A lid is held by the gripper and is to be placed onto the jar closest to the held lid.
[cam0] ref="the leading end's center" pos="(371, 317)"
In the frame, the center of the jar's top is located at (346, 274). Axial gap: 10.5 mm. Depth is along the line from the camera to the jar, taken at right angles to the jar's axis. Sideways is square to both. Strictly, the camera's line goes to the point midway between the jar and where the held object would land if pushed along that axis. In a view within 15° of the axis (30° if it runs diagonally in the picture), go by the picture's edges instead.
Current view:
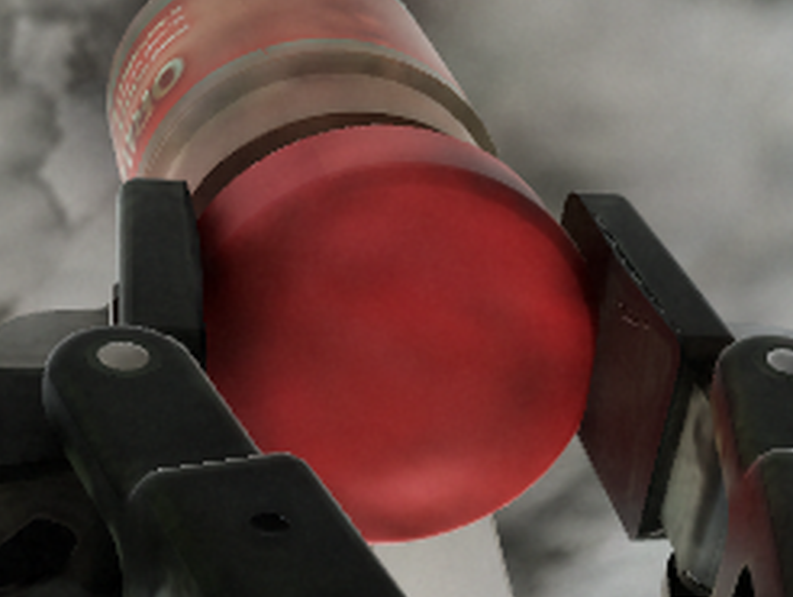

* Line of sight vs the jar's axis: 33 deg
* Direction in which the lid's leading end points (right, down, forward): [-0.03, -0.39, 0.92]
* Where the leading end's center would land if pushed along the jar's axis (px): (353, 267)
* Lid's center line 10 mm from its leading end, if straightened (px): (390, 371)
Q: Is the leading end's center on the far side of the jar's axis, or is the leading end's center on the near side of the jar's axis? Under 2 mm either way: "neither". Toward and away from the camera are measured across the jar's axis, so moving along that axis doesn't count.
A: neither
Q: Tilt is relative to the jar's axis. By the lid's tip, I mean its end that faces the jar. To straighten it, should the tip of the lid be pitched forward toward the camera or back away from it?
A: The tip should be pitched forward toward the camera.
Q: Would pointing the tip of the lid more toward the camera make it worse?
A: No
